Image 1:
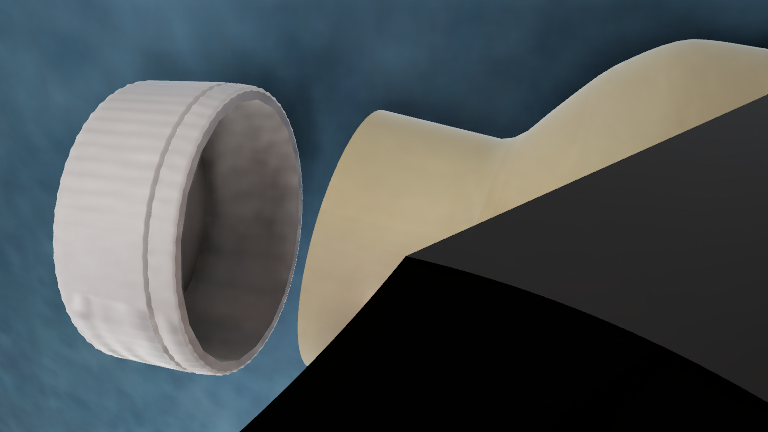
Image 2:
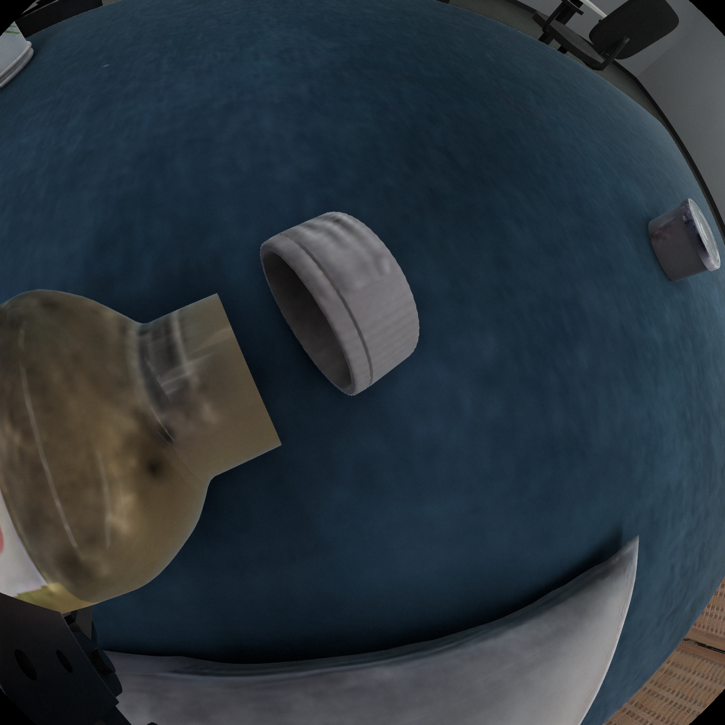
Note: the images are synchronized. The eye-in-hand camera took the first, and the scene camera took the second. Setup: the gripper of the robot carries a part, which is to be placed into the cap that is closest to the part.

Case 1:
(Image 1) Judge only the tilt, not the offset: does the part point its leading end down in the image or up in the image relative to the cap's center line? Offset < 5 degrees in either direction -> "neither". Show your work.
Leading end at (351, 239)
10 mm back along its center line: (424, 260)
If it were straight, that would be at (425, 248)
The difference has a component of 11.8 px down in the image
At about 7.79 px/mm, that's 11.8 / 7.79 = 1.5 mm
Its tail end leans asin(1.5 / 10) = 9° that way, so its leading end points up in the image
=> Up
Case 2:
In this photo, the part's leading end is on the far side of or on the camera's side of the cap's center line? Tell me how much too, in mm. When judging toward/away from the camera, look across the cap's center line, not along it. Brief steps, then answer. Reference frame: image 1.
Image 1: leading end at (351, 239), cap at (248, 231)
Image 2: leading end at (246, 370), cap at (303, 322)
Let g be the gap along the axis, d the offset away from image 1's camera, and s the offset downward in image 1
s ≈ -0.5 mm
In image 1 it looks 13.5 mm out along the axis: 0.9 g + 0.43 d = 13.5
In image 2 it looks 2.2 mm across the axis (down is positive): -0.52 d - 0.85 s = 2.2
Solving: g = 16.6 mm, d = -3.4 mm
=> Camera's side, 3.4 mm
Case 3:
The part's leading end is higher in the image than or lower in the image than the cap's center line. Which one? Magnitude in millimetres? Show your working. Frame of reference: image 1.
Leading end at (351, 239), cap at (248, 231)
Gap along the axis ≈ 16.6 mm
Pushed straight in, it lands at (237, 226)
Its miss has a component of 3.6 px up in the image
Scale that way ≈ 7.22 px/mm
Offset = 3.6 / 7.22 = 0.5 mm
=> Higher, 0.5 mm
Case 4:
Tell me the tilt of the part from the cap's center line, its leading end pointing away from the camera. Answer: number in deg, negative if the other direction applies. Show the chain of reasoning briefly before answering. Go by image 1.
If it were straight, the part would be seen about 72° from end-on
It's seen about 75° from end-on
Its tail end leans 75 - 72 = 3° away from the camera, so its leading end points towards the camera
=> -3
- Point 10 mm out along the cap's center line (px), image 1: (314, 239)
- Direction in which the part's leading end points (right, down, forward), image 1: [-0.94, -0.26, 0.23]
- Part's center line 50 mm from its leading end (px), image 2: (61, 457)
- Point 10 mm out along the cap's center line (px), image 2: (266, 345)
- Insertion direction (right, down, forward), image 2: [0.79, -0.54, 0.29]
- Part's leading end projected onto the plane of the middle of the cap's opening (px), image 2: (310, 329)
